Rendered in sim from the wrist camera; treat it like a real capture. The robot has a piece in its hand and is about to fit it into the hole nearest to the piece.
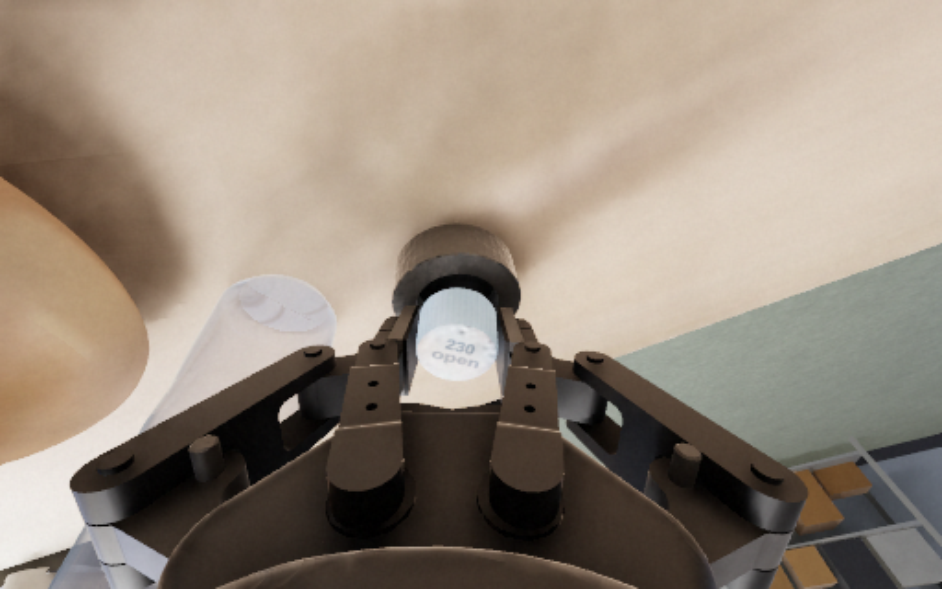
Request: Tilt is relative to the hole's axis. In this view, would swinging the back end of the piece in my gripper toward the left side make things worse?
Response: Yes
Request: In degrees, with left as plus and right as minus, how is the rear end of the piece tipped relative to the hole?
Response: +5°
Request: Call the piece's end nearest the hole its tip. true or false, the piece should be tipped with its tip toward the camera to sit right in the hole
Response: true
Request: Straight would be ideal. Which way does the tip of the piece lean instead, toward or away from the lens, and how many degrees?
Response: Away from the lens, 8°
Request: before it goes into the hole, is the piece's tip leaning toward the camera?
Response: no
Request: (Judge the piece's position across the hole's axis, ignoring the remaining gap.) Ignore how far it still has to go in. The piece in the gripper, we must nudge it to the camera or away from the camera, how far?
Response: To the camera, 4.3 mm.
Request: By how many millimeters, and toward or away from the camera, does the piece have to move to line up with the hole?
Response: 4.3 mm toward the camera.
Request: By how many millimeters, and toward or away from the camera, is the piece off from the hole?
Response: 4.3 mm away from the camera.
